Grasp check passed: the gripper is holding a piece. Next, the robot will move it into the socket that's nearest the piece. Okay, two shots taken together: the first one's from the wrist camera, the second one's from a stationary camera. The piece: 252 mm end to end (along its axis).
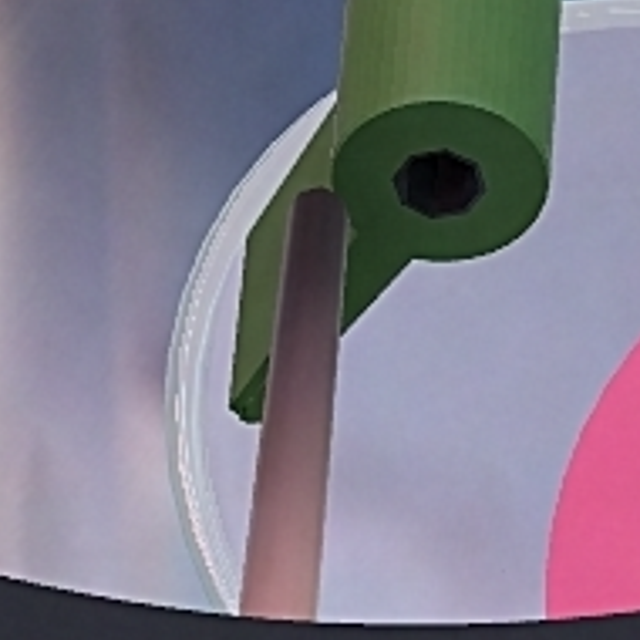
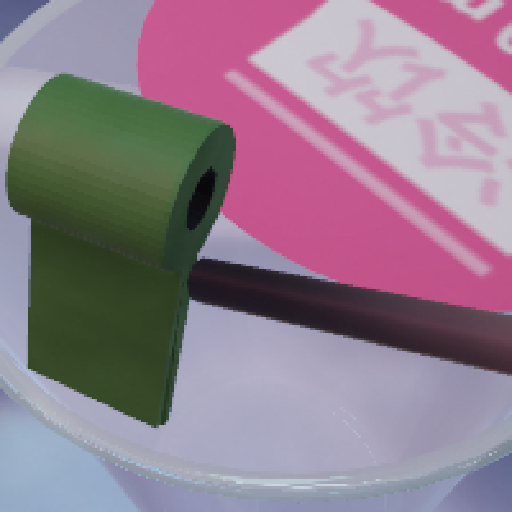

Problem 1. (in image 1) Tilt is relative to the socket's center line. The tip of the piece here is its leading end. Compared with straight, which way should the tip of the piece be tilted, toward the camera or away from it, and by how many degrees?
Toward the camera, 19°

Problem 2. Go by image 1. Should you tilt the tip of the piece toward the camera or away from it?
toward

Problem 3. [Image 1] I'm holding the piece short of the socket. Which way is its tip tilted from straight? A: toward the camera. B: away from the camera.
B

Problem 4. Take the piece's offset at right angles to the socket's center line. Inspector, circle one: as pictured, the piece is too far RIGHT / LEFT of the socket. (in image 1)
Left

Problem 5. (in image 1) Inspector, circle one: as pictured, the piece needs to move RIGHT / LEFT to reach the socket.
Right

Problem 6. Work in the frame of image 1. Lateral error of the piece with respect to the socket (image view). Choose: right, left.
Left
